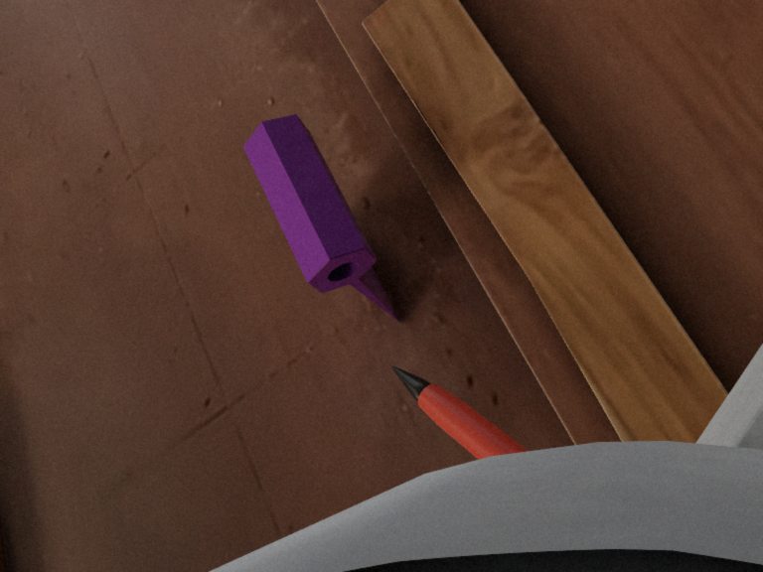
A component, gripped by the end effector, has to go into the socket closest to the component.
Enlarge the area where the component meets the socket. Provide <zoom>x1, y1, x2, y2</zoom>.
<zoom>240, 200, 580, 540</zoom>
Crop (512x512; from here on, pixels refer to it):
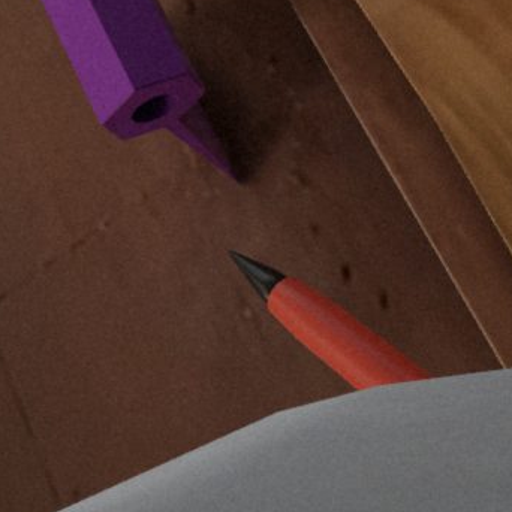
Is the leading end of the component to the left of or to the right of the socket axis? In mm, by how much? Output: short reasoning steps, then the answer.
Leading end at (229, 251), socket at (154, 108)
Gap along the axis ≈ 31.7 mm
Pushed straight in, it lands at (158, 110)
Its miss has a component of 2.1 px to the right
Scale that way ≈ 5.17 px/mm
Offset = 2.1 / 5.17 = 0.4 mm
=> 0.4 mm right
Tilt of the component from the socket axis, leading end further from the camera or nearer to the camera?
further
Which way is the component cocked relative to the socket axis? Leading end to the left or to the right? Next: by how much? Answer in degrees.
21° left
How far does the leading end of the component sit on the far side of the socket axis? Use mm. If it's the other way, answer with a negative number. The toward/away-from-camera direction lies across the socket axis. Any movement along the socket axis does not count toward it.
+1.5
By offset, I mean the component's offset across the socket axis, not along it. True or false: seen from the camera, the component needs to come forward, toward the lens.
True
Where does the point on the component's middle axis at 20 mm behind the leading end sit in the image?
(307, 313)
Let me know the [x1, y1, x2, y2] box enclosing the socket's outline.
[131, 94, 177, 122]
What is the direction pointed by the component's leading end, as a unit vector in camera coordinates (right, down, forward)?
[-0.66, -0.47, 0.59]
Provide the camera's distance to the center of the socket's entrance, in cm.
20.4 cm
